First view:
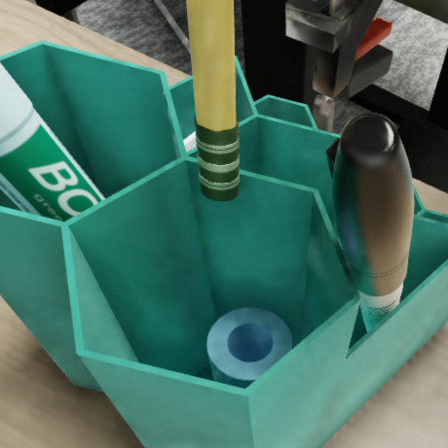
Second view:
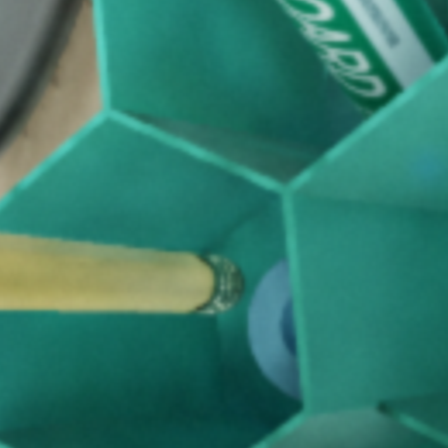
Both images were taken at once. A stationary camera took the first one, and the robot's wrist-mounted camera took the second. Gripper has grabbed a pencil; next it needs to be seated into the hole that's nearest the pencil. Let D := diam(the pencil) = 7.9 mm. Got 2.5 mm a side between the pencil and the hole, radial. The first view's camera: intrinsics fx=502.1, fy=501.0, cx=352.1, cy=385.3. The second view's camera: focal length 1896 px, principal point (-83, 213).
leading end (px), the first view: (220, 191)
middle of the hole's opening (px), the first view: (250, 342)
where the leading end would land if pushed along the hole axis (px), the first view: (237, 321)
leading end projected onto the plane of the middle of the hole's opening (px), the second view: (349, 286)
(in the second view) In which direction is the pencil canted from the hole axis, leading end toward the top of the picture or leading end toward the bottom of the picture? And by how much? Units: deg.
down, 0.4°
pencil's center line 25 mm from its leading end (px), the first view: (213, 58)
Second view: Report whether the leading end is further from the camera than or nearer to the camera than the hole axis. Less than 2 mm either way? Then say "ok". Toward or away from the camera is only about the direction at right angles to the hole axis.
nearer
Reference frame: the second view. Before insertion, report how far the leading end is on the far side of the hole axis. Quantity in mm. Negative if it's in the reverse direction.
-5.2
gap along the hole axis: 49.2 mm
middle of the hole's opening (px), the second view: (319, 325)
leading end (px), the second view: (217, 284)
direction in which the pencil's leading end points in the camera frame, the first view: [-0.17, 0.57, 0.81]
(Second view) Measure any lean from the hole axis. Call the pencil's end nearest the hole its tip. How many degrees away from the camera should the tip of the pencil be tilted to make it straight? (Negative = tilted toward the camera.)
-9.1°
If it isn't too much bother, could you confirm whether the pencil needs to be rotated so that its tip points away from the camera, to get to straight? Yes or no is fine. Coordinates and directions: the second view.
No
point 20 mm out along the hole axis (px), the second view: (268, 327)
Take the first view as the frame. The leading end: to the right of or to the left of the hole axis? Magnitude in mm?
left, 3.0 mm
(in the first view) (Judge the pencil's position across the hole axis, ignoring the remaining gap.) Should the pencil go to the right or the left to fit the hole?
It should go to the right.
